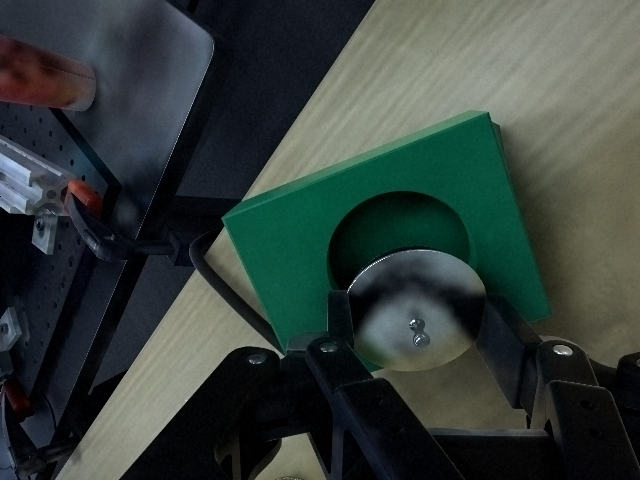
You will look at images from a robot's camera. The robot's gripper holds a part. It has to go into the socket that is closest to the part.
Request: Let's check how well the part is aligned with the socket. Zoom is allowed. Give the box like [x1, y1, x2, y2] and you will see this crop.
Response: [260, 140, 570, 450]
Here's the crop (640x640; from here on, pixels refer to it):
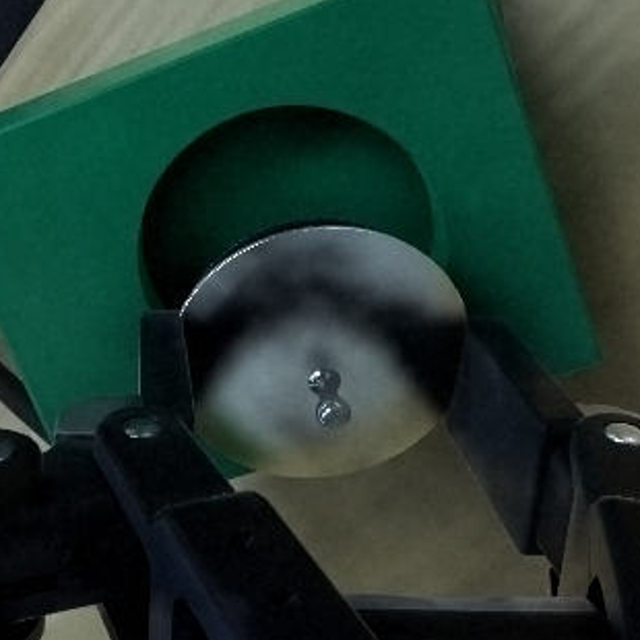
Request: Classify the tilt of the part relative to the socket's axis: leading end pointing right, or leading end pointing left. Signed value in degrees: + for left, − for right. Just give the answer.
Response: 1
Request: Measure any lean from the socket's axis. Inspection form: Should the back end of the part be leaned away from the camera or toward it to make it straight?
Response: The back end should be leaned 11° toward the camera.
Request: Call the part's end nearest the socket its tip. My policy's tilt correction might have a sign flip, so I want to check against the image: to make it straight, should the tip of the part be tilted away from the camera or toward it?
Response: The tip should be tilted away from the camera.
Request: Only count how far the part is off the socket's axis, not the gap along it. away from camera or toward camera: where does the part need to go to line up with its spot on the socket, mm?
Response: toward camera, 13 mm
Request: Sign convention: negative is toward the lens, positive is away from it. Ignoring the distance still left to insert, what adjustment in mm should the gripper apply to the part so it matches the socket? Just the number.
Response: -13
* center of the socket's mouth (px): (290, 256)
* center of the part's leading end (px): (311, 334)
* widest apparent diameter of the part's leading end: 265 px
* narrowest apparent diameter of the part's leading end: 218 px
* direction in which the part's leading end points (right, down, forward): [0.01, -0.44, 0.90]
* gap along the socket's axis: 5 mm
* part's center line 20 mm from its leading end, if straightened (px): (323, 385)
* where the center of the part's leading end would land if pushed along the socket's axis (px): (308, 324)
